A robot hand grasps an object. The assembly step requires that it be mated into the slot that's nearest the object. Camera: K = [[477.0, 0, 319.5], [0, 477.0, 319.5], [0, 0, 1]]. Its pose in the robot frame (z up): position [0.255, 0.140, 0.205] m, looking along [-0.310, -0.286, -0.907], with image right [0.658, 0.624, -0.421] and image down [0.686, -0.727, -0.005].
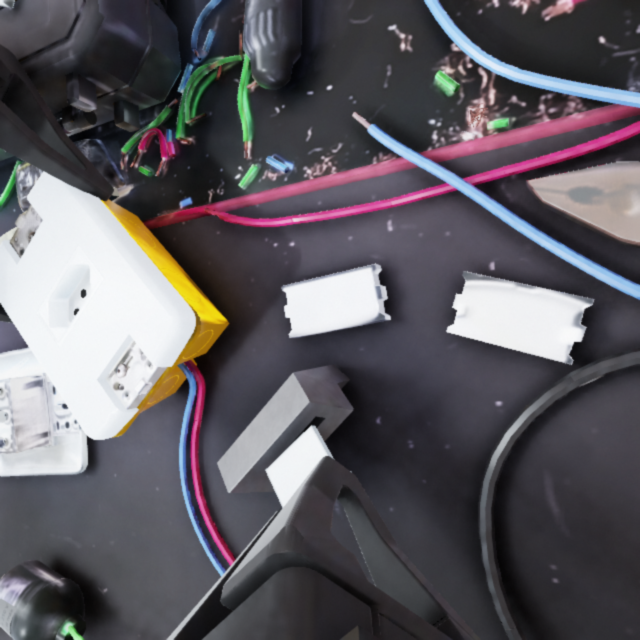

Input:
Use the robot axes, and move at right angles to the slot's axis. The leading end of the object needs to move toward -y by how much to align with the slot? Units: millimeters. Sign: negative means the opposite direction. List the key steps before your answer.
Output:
Move to the right ≈ 3.5 mm, along [0.22, 0.83, -0.52]
Move away from the viewer ≈ 6.6 mm, along [0.32, -0.56, -0.76]
y: 3.5 × 0.83 + 6.6 × -0.56 = -0.8 mm
Answer: 0.8
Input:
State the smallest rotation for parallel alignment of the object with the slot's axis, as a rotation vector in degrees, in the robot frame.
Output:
[-1, -4, 2]
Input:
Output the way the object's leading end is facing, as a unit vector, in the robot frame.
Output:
[-0.95, 0.04, -0.32]
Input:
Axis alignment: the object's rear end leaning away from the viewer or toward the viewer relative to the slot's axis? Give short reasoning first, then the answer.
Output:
If it were straight, the object would be seen about 62° from end-on
It's seen about 66° from end-on
Its rear end leans 66 - 62 = 4° away from the viewer, so its leading end points toward the viewer
Answer: away
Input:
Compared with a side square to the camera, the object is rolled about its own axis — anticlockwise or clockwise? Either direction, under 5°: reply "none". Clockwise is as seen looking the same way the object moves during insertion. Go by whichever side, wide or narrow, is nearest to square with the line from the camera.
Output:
anticlockwise
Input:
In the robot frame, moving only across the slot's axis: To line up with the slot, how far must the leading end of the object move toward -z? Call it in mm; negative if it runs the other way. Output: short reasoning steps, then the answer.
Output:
Move to the right ≈ 3.5 mm, along [0.22, 0.83, -0.52]
Move away from the viewer ≈ 6.6 mm, along [0.32, -0.56, -0.76]
z: 3.5 × -0.52 + 6.6 × -0.76 = -6.8 mm
Answer: 6.8
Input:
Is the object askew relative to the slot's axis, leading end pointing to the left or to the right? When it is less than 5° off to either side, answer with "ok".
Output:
ok
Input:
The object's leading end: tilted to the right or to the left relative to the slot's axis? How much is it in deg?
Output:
0°
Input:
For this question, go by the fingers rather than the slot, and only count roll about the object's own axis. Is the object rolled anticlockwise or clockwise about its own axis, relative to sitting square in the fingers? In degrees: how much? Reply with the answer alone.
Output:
1° anticlockwise
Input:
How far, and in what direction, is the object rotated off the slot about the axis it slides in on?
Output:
3 degrees clockwise
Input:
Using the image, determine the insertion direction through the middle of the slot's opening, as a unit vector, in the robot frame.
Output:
[-0.92, 0.00, -0.39]
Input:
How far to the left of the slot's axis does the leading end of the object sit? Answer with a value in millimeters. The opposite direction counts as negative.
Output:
3.5
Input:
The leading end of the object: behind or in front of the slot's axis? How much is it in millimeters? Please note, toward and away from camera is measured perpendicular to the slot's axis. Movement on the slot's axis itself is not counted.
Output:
6.6 mm in front
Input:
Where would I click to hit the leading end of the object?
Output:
[289, 448]
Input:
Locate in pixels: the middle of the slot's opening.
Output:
[297, 443]
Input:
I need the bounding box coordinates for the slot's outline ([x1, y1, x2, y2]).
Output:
[269, 416, 325, 468]
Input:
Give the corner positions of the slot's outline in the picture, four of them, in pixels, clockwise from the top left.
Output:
[315, 416], [325, 417], [280, 468], [269, 467]
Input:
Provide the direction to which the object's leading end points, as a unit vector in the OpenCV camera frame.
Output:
[-0.46, -0.68, 0.57]
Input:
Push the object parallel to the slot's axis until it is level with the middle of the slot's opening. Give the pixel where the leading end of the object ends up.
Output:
[285, 440]
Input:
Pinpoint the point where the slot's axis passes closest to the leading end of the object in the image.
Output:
[301, 451]
